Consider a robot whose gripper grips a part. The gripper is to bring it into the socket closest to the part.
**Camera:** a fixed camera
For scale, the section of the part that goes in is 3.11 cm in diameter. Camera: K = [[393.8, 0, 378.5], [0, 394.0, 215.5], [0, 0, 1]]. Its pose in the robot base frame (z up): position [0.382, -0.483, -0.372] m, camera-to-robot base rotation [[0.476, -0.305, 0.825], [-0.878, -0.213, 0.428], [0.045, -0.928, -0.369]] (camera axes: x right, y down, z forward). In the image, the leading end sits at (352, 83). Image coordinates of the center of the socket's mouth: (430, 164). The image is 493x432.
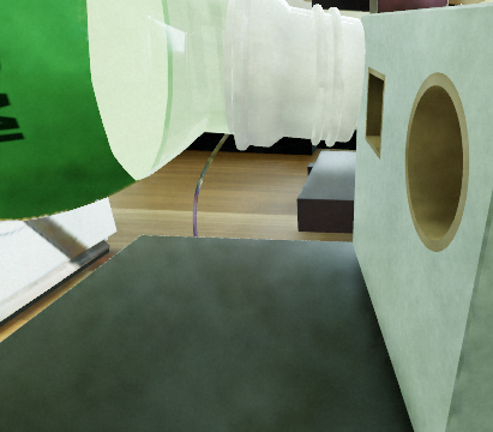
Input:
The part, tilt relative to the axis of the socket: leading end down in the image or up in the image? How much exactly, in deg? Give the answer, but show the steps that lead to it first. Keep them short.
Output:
Leading end at (352, 83)
50 mm back along its center line: (85, 48)
If it were straight, that would be at (89, 74)
The difference has a component of 25.6 px up in the image
At about 5.77 px/mm, that's 25.6 / 5.77 = 4.4 mm
Its tail end leans asin(4.4 / 50) = 5° that way, so its leading end points down in the image
=> 5 degrees down

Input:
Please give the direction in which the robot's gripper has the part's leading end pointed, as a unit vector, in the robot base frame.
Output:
[0.66, -0.75, -0.09]

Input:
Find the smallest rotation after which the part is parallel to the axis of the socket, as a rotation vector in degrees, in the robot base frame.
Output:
[-4, -3, 0]

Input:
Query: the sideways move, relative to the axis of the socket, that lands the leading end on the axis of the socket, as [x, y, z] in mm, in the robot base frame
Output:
[-2.8, -2.5, -17.3]

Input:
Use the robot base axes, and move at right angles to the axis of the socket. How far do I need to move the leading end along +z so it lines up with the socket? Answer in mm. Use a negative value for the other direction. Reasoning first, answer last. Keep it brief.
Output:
Move down in the image ≈ 17.7 mm, along [-0.12, -0.10, -0.99]
Move farther from the camera ≈ -1.0 mm, along [0.74, 0.65, -0.16]
z: 17.7 × -0.99 + -1.0 × -0.16 = -17.4 mm
=> -17.4

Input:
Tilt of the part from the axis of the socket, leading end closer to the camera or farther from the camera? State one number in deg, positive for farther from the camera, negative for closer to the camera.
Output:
1

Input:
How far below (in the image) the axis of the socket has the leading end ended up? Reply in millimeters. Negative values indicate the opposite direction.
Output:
-17.7

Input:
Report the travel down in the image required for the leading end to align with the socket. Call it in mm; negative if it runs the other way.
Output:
17.7

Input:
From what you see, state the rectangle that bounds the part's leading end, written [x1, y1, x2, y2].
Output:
[342, 19, 365, 142]

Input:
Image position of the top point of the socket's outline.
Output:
(433, 85)

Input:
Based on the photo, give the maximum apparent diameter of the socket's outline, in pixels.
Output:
154

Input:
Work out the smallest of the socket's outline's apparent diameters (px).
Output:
55

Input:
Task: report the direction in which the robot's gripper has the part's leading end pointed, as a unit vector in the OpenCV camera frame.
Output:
[0.96, 0.04, 0.26]

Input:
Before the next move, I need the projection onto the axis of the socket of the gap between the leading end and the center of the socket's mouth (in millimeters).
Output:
18.2

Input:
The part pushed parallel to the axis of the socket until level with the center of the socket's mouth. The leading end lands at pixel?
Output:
(431, 86)

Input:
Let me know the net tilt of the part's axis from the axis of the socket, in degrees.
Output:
5
